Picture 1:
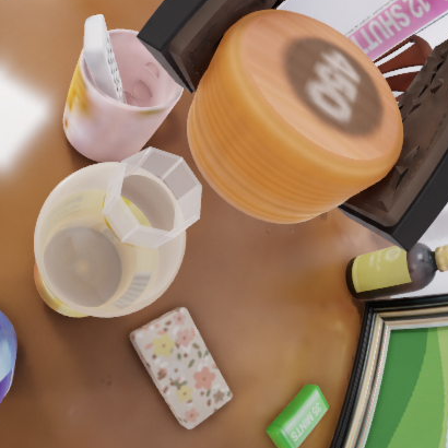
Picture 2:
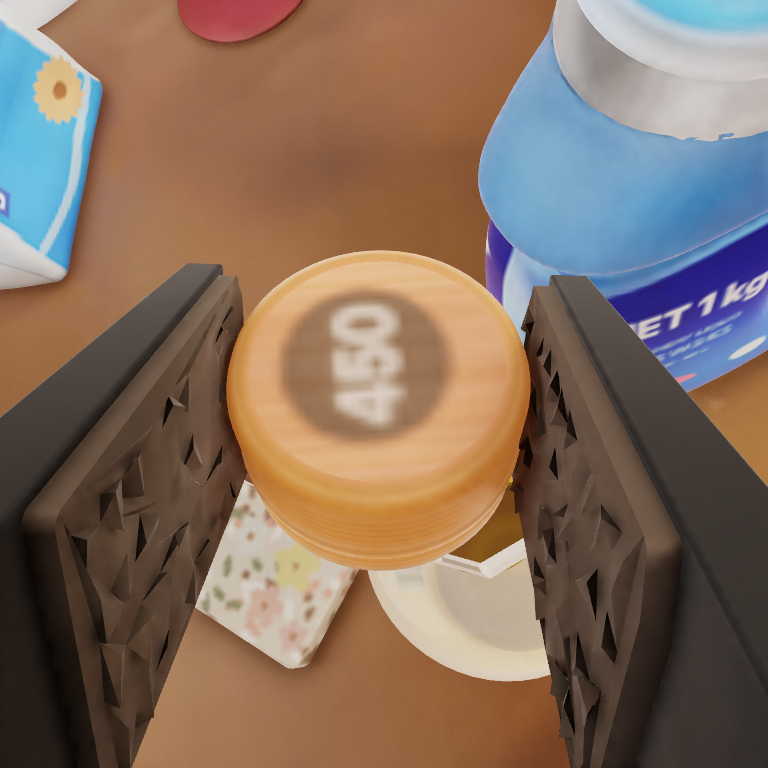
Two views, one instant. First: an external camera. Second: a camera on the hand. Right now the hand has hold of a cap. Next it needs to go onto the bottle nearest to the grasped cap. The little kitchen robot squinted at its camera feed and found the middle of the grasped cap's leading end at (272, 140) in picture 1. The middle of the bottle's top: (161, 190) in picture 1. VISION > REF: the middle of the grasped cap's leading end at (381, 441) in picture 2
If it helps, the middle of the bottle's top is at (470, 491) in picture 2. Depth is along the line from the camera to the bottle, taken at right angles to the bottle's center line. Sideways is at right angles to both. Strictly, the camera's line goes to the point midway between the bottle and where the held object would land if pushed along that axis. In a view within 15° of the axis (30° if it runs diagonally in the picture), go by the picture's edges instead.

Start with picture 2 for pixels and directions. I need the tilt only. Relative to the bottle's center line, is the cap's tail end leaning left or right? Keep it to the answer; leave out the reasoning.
Right
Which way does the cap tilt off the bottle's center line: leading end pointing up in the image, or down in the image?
Down
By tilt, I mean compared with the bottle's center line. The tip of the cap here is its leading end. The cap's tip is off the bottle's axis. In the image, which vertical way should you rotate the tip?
Up
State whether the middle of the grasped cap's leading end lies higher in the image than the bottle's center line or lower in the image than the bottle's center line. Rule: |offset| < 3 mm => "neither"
neither
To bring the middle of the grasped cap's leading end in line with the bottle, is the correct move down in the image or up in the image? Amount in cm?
Up, 0.03 cm
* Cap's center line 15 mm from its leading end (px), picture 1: (316, 92)
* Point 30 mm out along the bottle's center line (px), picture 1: (222, 135)
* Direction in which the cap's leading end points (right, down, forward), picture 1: [-0.32, 0.29, 0.90]
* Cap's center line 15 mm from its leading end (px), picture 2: (378, 380)
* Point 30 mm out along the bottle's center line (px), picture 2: (444, 450)
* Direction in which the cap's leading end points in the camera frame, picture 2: [0.02, 0.49, 0.87]
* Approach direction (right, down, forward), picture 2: [0.22, 0.31, 0.92]
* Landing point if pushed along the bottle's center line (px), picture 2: (431, 495)
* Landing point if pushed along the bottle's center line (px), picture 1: (180, 205)
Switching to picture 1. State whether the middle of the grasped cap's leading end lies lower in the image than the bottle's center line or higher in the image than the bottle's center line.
Lower
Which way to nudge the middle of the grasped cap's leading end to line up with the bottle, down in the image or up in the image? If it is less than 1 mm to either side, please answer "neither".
Up
